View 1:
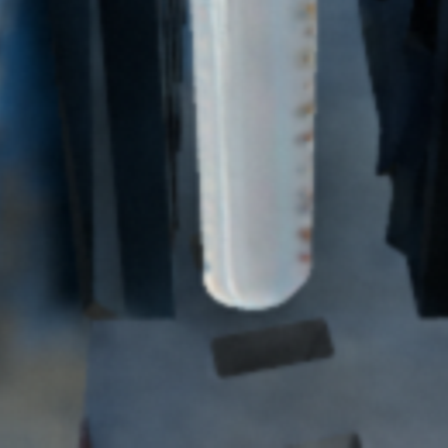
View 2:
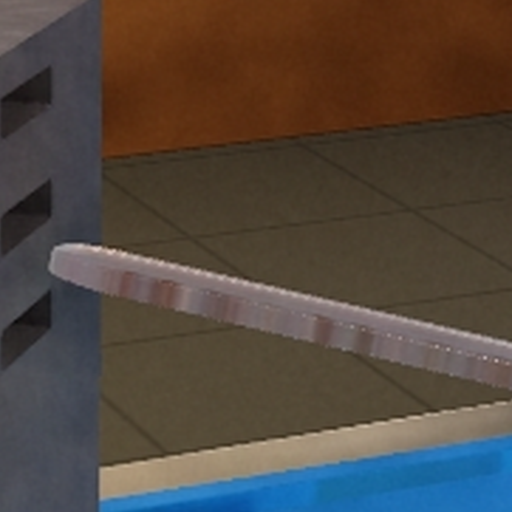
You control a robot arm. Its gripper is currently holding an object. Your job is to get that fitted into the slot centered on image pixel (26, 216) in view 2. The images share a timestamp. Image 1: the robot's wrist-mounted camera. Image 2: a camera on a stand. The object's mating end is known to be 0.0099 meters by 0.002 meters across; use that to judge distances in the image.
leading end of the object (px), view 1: [253, 300]
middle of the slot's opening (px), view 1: [272, 347]
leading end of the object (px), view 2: [52, 256]
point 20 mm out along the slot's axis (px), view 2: [262, 246]
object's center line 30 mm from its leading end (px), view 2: [413, 341]
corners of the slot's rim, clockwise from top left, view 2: [0, 216], [52, 177], [52, 217], [0, 258]
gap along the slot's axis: 1.7 mm
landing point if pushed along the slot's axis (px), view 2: [32, 254]
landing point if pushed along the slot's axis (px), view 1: [251, 309]
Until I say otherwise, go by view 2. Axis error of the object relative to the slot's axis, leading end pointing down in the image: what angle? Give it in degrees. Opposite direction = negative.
-6
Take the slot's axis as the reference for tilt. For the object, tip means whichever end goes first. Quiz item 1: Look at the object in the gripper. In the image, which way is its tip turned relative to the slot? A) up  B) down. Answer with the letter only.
A
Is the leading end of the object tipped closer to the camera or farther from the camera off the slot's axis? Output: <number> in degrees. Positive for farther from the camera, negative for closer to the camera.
-9
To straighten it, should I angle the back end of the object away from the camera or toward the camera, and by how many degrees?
Toward the camera, 9 degrees
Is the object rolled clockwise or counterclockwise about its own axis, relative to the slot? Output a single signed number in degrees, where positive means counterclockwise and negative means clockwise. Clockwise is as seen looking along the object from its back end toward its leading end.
-11
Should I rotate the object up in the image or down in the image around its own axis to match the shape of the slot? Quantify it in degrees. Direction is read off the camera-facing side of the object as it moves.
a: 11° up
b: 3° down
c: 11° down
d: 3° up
c
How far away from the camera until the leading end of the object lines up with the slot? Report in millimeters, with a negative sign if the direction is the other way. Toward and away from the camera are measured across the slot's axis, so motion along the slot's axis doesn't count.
-2.3
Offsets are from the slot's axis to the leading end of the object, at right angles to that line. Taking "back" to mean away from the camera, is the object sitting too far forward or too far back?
too far back
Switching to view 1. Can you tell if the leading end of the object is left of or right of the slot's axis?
left
